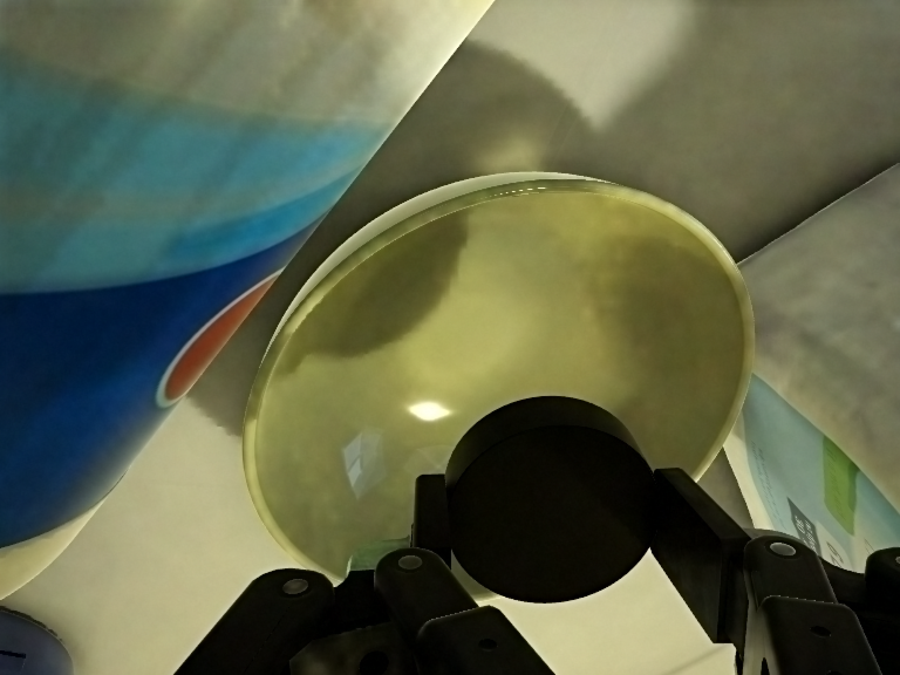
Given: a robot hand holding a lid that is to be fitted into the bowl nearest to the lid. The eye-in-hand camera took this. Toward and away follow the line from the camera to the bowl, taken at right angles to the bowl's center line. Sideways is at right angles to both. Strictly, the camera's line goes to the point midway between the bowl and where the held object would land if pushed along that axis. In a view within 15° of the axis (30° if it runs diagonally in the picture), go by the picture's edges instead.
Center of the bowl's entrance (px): [515, 434]
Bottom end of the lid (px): [543, 483]
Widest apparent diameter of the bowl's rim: 518 px
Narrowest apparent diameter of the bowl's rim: 371 px
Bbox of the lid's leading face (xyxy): [444, 395, 642, 563]
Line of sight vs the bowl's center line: 46 degrees
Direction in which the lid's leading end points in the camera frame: [-0.04, -0.39, 0.92]
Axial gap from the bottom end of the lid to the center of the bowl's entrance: 19.9 mm
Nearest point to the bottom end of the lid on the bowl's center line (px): [542, 487]
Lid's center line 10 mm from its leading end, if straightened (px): [559, 514]
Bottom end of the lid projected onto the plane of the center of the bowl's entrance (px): [516, 431]

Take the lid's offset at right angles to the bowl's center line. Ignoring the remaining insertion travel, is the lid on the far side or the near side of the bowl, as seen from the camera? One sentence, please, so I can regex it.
It is on the near side.

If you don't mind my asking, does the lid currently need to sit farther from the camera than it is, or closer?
farther

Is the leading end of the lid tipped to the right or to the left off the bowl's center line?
Right

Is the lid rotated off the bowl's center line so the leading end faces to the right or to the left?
Right

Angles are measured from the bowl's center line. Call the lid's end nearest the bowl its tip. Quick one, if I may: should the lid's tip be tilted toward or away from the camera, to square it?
Toward
